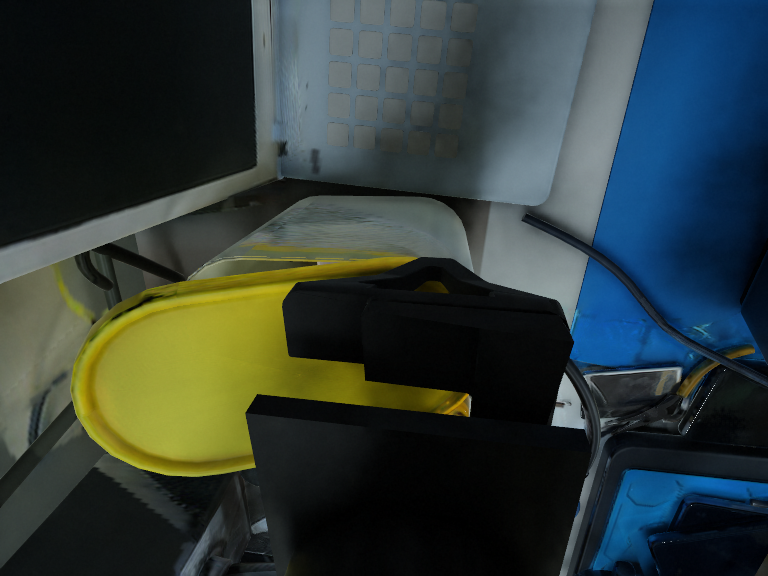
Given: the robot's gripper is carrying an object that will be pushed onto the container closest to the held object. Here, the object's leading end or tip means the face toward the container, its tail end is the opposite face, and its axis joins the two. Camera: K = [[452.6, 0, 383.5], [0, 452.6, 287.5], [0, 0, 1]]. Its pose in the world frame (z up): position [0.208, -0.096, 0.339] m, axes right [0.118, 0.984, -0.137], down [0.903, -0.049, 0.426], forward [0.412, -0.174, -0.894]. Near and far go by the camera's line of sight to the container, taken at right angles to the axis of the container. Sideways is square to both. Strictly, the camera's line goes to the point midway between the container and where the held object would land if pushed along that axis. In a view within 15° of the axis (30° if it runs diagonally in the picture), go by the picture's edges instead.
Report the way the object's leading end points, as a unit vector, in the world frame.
[-0.06, -0.37, -0.93]

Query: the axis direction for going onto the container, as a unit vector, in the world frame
[0.00, 0.00, -1.00]

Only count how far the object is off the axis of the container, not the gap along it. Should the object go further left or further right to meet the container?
right

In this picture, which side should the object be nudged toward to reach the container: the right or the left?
It should be nudged toward the right.

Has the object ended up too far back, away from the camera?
No

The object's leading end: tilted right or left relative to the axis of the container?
Left

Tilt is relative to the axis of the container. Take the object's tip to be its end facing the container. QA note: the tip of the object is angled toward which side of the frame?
Left

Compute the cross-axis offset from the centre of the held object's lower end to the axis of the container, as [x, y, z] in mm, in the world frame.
[9.3, -0.5, 0.0]
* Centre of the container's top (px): [325, 333]
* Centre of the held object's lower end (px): [299, 363]
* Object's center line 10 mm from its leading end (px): [301, 377]
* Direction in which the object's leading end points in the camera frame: [-0.24, -0.43, 0.87]
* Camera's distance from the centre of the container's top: 23.3 cm
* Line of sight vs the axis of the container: 35°
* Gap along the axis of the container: 0.0398 m
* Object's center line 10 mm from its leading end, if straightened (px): [291, 377]
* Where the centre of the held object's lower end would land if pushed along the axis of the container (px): [323, 317]
